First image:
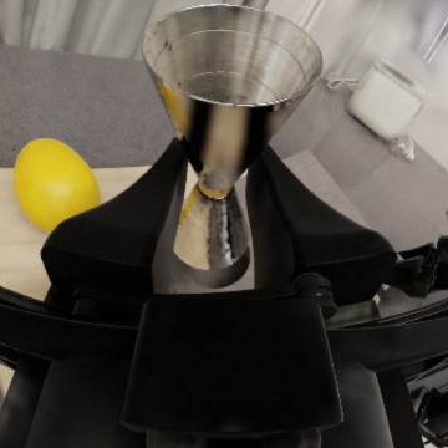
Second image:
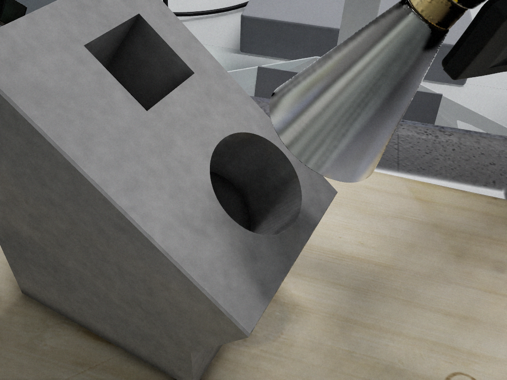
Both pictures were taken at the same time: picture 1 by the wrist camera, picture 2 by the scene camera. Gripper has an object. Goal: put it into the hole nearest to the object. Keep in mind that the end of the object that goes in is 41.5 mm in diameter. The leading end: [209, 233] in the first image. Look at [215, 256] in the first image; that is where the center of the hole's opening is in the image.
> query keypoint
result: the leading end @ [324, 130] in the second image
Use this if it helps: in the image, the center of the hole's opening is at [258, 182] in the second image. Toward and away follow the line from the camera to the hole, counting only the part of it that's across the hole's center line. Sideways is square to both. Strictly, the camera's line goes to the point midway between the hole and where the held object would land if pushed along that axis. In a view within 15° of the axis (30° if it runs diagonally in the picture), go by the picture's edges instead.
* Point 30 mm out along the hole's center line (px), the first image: [207, 238]
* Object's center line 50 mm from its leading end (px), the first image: [216, 181]
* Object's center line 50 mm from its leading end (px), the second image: [434, 6]
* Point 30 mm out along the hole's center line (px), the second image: [308, 148]
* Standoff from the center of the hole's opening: 39.1 mm
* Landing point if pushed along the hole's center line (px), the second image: [257, 176]
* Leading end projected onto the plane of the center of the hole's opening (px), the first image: [218, 257]
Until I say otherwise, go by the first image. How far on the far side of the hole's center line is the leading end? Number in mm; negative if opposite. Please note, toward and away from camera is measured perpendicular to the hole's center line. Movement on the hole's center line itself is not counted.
-1.4
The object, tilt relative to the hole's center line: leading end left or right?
Left
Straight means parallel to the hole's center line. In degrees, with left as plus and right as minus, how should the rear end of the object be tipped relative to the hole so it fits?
+11°
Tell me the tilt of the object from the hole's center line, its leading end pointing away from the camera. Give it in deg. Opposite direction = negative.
5
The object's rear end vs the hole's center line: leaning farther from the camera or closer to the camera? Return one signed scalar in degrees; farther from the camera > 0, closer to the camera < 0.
-5
